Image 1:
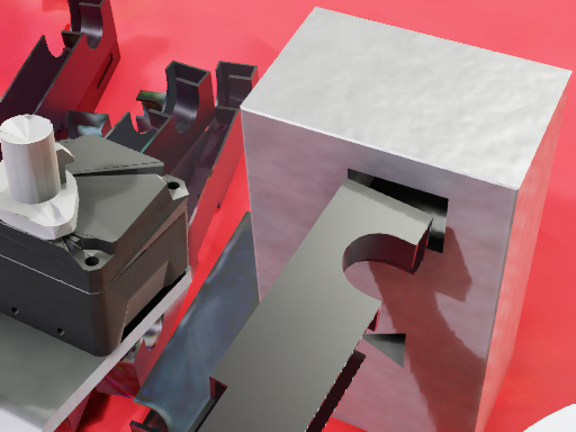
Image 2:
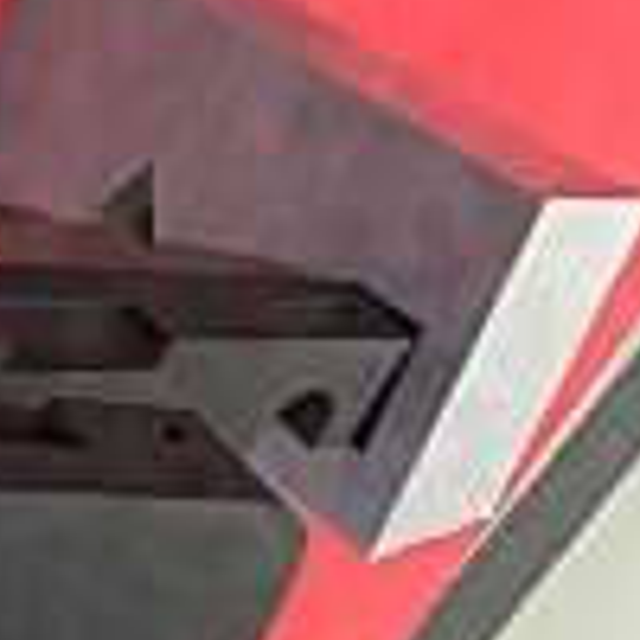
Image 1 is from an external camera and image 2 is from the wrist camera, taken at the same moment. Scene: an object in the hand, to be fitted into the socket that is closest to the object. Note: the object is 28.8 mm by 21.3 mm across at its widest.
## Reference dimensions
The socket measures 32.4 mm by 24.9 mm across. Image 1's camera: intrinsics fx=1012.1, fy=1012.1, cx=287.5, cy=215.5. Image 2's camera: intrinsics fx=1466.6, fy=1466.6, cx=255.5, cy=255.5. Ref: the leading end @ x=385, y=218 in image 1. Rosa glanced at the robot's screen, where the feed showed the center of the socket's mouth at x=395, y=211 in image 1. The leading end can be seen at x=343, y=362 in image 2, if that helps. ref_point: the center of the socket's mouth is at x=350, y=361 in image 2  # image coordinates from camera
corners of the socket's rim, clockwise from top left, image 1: x=347, y=168, x=448, y=198, x=442, y=253, x=347, y=222
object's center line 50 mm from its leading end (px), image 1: x=308, y=340
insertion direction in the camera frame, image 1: [0.43, -0.68, 0.60]
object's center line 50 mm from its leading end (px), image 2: x=197, y=367
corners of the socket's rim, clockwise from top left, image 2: x=337, y=268, x=424, y=327, x=363, y=455, x=280, y=393
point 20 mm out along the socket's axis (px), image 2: x=297, y=369
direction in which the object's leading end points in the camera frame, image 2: [0.59, 0.04, 0.80]
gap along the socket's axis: 0.53 cm
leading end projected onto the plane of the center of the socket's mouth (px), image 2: x=357, y=360
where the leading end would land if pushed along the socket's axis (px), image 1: x=392, y=207
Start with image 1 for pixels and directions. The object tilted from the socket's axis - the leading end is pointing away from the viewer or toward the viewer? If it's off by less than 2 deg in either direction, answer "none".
toward
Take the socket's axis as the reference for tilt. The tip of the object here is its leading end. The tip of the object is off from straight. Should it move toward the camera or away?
away
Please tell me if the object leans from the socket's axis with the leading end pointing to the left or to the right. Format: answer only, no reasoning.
right
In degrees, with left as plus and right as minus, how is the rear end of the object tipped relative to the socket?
+3°
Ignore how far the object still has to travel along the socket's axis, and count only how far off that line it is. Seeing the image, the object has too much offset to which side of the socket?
The left
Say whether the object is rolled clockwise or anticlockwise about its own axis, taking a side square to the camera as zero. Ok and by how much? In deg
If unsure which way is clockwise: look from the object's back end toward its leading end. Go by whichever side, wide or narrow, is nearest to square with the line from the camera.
anticlockwise, 14 deg
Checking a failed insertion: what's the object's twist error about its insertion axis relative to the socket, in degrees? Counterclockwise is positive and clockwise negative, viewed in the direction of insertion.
-6°
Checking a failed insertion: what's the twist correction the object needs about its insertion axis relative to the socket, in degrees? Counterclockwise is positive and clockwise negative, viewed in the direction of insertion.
6°
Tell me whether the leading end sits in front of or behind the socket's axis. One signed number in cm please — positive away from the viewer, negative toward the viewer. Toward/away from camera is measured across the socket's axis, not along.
-0.10
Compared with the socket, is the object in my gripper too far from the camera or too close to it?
It's too close to the camera.
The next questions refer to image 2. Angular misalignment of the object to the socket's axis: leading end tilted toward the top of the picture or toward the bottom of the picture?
down
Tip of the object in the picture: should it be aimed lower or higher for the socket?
higher
